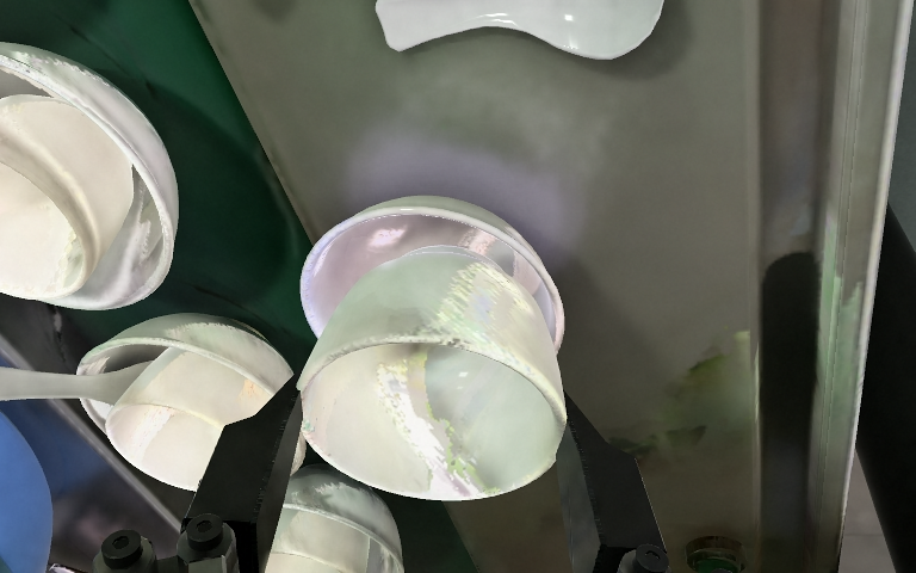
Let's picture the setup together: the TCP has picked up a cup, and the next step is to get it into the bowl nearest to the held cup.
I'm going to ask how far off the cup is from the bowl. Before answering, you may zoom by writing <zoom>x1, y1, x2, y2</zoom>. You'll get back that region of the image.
<zoom>230, 0, 740, 510</zoom>
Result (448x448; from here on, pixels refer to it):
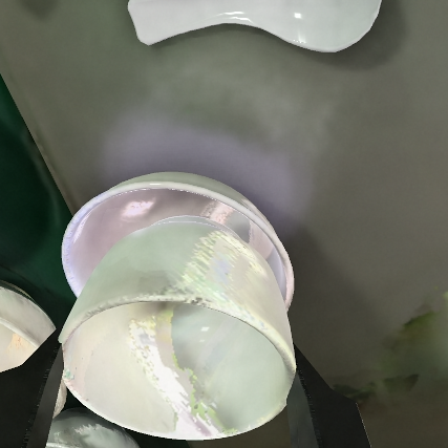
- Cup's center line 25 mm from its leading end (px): (184, 313)
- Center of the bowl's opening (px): (174, 280)
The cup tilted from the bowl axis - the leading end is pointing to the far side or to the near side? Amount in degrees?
Near side, 1°
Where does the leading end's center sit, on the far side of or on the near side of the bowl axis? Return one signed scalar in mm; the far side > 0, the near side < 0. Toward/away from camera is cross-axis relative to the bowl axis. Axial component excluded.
-16
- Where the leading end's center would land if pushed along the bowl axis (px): (193, 253)
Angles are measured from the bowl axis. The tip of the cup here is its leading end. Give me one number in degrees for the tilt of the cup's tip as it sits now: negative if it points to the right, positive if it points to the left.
+4°
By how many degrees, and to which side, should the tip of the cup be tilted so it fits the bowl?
4° to the right
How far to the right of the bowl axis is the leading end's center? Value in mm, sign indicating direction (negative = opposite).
4
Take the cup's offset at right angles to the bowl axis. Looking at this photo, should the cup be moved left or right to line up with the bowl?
It should be moved left.
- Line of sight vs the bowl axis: 46°
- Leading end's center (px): (191, 260)
